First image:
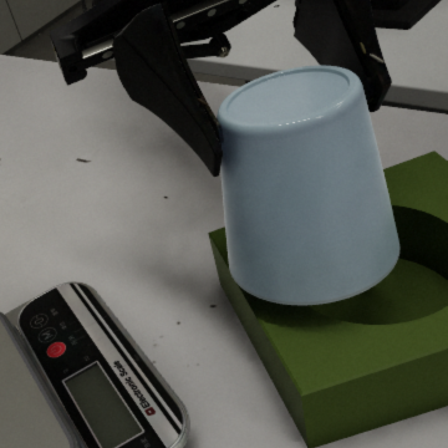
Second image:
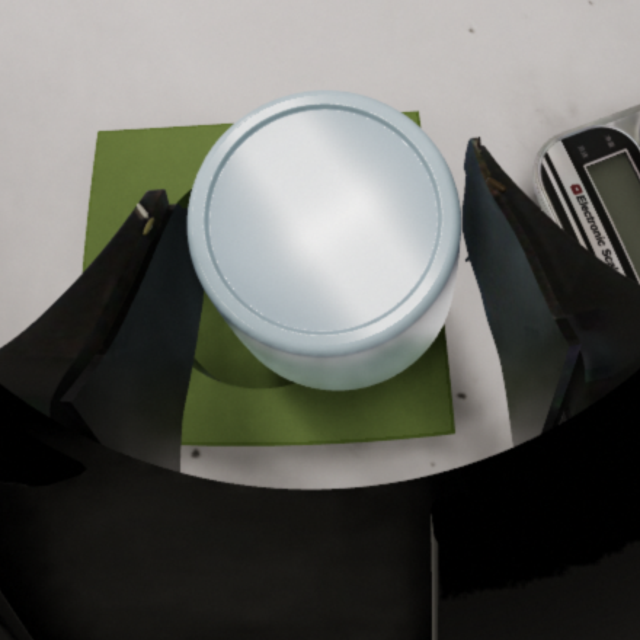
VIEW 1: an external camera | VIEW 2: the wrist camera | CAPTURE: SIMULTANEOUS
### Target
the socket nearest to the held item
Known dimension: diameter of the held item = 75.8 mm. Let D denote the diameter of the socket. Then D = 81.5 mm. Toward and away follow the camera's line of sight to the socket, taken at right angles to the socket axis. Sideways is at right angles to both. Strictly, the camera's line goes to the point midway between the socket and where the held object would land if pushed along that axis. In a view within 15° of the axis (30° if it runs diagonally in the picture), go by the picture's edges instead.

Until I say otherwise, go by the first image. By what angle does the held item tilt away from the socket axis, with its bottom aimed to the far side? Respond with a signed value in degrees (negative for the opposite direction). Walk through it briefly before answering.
If it were straight, the held item would be seen about 47° from end-on
It's seen about 53° from end-on
Its tail end leans 53 - 47 = 6° to the far side, so its bottom points to the near side
Answer: -6
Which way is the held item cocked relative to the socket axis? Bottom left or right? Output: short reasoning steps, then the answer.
Bottom at [309, 253]
50 mm back along its center line: [295, 161]
If it were straight, that would be at [300, 167]
The difference has a component of 5.5 px left
At about 2.52 px/mm, that's 5.5 / 2.52 = 2.2 mm
Its tail end leans asin(2.2 / 50) = 3° that way, so its bottom points right
Answer: Right
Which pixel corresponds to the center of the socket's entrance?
[371, 259]
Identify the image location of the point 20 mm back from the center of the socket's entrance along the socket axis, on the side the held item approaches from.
[371, 228]
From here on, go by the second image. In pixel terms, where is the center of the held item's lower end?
[337, 272]
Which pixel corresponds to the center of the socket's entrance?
[259, 270]
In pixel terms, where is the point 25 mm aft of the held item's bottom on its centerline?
[334, 259]
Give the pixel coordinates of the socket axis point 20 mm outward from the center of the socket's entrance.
[250, 253]
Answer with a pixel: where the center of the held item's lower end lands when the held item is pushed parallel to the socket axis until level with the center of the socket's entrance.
[338, 281]
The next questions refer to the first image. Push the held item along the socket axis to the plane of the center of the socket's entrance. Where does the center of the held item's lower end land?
[311, 271]
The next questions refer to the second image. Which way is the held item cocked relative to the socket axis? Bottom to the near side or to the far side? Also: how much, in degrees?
Far side, 7°
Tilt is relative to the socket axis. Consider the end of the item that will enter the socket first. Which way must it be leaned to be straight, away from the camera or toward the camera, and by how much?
Toward the camera, 7°
